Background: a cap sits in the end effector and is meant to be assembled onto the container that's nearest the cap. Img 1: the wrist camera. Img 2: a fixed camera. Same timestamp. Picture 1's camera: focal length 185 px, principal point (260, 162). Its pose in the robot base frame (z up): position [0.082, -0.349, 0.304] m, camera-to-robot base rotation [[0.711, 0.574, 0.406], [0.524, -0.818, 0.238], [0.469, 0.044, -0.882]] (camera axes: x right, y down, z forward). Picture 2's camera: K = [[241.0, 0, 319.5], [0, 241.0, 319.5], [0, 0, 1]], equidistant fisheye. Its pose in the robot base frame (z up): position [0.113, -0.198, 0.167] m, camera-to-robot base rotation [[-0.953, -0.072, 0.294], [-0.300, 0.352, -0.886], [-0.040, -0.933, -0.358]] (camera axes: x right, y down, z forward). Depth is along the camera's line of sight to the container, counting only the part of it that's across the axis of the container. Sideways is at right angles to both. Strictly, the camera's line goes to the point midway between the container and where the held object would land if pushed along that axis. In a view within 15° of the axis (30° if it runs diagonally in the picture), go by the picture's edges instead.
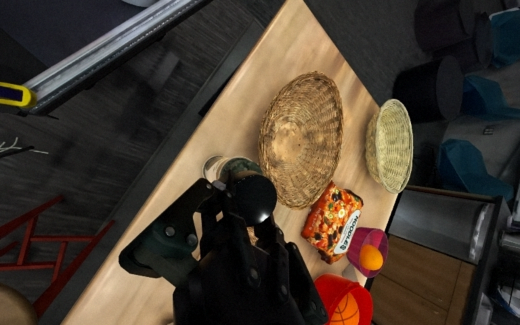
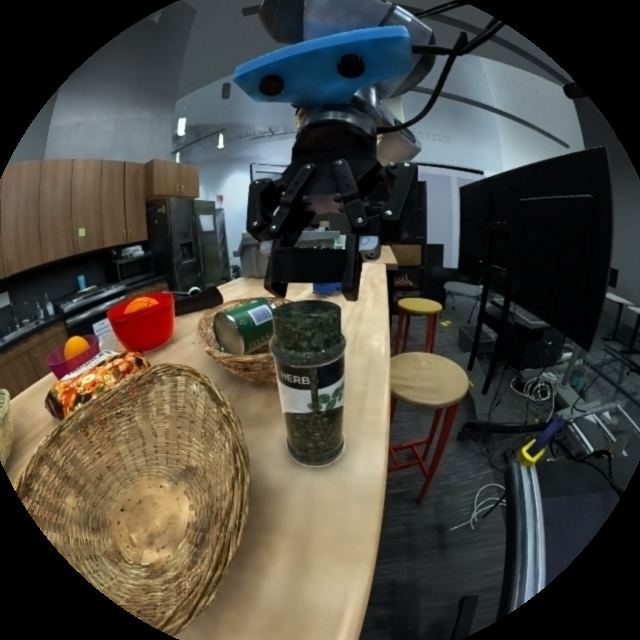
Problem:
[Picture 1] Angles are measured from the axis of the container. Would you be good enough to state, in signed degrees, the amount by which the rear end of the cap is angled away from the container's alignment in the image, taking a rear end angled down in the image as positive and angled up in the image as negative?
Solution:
+9°

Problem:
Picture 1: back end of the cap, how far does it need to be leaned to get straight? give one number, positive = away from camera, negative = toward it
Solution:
+2°
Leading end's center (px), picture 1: (246, 194)
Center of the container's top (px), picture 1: (246, 179)
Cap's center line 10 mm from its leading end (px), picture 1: (249, 198)
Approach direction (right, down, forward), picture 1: [-0.47, -0.04, 0.88]
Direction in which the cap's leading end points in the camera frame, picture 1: [-0.38, -0.17, 0.91]
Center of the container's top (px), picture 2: (306, 309)
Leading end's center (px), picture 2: (309, 280)
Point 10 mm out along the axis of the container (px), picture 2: (305, 293)
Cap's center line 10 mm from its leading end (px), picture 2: (310, 264)
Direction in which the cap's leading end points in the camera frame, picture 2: [-0.01, 0.98, 0.22]
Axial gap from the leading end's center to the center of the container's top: 1.5 cm
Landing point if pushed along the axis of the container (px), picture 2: (311, 302)
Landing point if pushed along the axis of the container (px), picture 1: (240, 191)

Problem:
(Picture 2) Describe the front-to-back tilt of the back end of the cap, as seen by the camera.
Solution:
Leaning away from the camera
